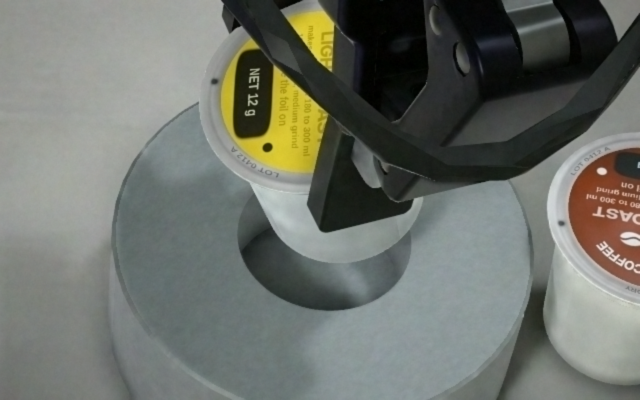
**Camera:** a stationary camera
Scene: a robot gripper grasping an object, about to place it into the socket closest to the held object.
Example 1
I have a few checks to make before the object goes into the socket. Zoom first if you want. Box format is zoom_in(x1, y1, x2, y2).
zoom_in(160, 0, 510, 350)
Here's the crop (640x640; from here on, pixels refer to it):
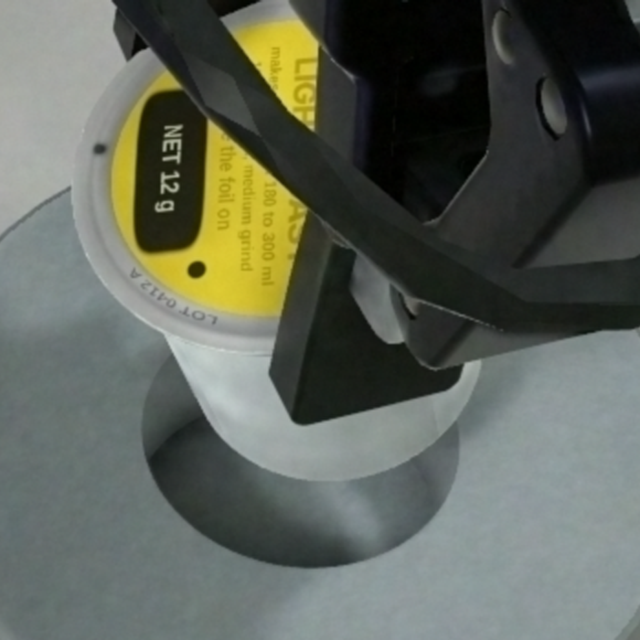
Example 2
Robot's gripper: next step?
Tilt the object's top 14° right and 9° away from the camera, pivoting on its leading end. Shift the object 2.9 mm left and 5.9 mm towards the camera. Then push it straight in.
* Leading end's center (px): (338, 355)
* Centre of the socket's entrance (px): (301, 434)
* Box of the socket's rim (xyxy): [141, 307, 459, 567]
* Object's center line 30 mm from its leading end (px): (301, 231)
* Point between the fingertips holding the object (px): (275, 220)
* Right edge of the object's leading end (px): (483, 364)
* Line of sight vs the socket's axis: 36°
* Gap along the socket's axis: 10.0 mm
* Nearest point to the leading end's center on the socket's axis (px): (309, 388)
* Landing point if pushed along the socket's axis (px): (330, 402)
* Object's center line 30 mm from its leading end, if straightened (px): (365, 207)
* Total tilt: 16°
